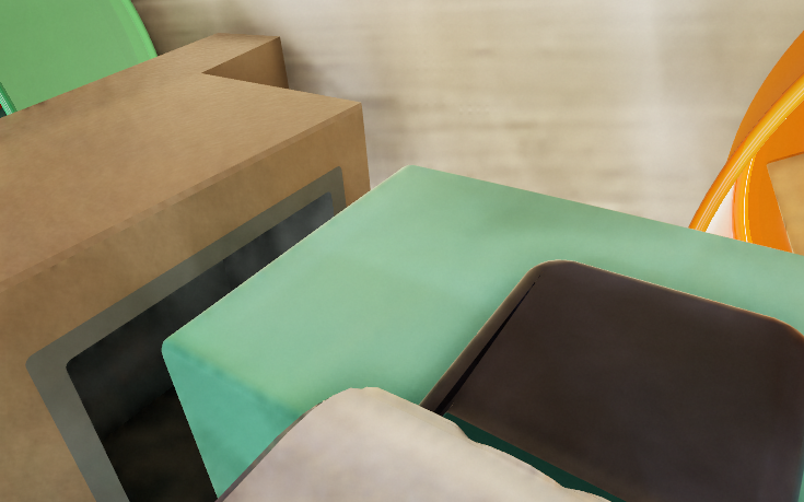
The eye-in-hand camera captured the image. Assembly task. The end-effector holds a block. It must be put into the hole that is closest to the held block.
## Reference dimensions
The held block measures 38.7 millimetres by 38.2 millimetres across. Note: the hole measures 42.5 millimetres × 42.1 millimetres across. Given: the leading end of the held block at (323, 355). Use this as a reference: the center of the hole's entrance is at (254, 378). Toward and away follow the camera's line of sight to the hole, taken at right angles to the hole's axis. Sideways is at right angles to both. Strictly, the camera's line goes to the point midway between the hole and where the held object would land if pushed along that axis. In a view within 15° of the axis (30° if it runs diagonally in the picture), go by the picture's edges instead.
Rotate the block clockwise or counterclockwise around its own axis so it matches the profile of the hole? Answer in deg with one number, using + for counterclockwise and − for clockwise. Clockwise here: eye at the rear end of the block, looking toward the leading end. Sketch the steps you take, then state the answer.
Across its leading end, its midline runs from (200, 469) to (410, 276)
Matched to the hole, that would run from (199, 467) to (410, 278)
So it's rolled about 1° counterclockwise
So: -1
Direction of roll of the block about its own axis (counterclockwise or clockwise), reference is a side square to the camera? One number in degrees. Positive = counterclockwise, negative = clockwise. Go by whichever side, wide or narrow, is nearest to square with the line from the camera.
-35
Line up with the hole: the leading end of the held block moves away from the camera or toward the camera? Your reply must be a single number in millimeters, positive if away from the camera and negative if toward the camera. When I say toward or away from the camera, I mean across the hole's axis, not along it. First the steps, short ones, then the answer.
Leading end at (323, 355), hole at (254, 378)
Gap along the axis ≈ 14.1 mm
Pushed straight in, it lands at (245, 320)
Its miss has a component of 35.7 px toward the camera
Scale that way ≈ 4.57 px/mm
Offset = 35.7 / 4.57 = 7.8 mm
So: +7.8
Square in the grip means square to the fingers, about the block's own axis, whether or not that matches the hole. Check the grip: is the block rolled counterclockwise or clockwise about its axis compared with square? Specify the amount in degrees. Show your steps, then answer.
Across its leading end, its midline runs from (200, 469) to (410, 276)
Square in the fingers, that would run from (201, 471) to (410, 274)
So it's rolled about 1° clockwise
So: 1 degree clockwise
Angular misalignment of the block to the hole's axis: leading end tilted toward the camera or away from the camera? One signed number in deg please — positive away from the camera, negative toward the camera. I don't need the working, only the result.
+1
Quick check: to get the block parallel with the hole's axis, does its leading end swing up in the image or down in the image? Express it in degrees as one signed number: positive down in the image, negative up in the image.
+1
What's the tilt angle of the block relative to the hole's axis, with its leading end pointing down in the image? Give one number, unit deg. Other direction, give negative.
-1
